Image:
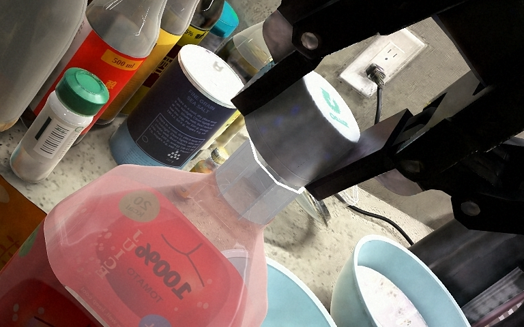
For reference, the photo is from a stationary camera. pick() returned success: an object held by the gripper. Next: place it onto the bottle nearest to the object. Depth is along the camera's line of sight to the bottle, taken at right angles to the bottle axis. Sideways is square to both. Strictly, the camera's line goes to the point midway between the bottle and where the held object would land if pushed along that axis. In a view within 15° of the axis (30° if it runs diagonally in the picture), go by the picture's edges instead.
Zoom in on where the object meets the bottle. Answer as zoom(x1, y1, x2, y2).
zoom(180, 70, 340, 230)
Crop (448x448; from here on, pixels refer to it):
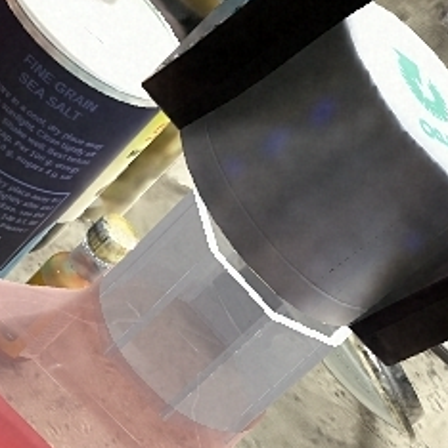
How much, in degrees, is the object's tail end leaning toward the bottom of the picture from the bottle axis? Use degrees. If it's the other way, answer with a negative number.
+6
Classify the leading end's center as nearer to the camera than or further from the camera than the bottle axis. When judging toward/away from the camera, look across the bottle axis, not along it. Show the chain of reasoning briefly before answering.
Leading end at (274, 211), bottle at (279, 256)
Gap along the axis ≈ 4.7 mm
Pushed straight on, it lands at (249, 235)
Its miss has a component of 7.8 px nearer to the camera
Scale that way ≈ 3.56 px/mm
Offset = 7.8 / 3.56 = 2.2 mm
Final answer: Nearer
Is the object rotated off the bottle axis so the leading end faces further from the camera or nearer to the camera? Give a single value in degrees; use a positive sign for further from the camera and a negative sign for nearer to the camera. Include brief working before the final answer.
Leading end at (274, 211)
20 mm back along its center line: (404, 114)
If it were straight, that would be at (390, 100)
The difference has a component of 1.7 px further from the camera
At about 2.87 px/mm, that's 1.7 / 2.87 = 0.6 mm
Its tail end leans asin(0.6 / 20) = 2° that way, so its leading end points nearer to the camera
Final answer: -2
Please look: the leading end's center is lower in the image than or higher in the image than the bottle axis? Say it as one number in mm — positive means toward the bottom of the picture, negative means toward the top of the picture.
-4.4
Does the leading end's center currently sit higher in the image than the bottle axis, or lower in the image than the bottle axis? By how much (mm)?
Higher, 4.4 mm
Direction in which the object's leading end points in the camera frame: [-0.73, 0.54, 0.42]
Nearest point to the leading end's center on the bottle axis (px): (305, 232)
